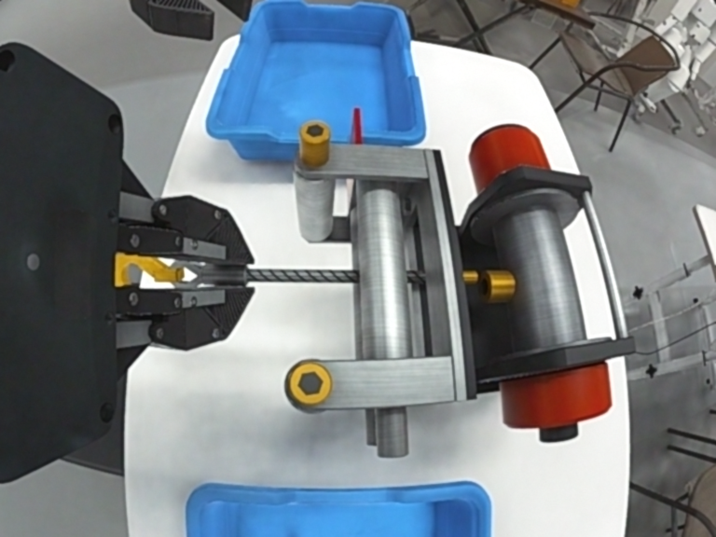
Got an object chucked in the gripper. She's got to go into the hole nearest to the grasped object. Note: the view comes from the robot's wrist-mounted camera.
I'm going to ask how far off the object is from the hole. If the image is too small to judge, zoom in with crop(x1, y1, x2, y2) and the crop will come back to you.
crop(430, 210, 530, 310)
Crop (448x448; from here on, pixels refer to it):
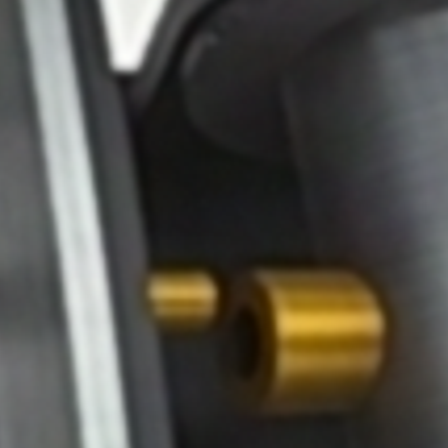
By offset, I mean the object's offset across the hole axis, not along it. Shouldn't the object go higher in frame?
No
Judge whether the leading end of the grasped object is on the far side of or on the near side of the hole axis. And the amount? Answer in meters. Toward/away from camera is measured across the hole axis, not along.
0.004 m to the far side
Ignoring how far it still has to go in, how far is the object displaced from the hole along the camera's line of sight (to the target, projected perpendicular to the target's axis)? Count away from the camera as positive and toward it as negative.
+4 mm
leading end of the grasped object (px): [206, 301]
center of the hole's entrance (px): [246, 342]
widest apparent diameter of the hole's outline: 66 px
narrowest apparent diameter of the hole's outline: 29 px
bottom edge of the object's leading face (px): [206, 329]
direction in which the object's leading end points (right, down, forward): [0.99, 0.01, 0.10]
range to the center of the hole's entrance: 22.2 cm
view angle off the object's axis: 65°
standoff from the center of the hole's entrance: 0.004 m
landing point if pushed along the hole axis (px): [233, 301]
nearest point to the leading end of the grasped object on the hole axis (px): [219, 343]
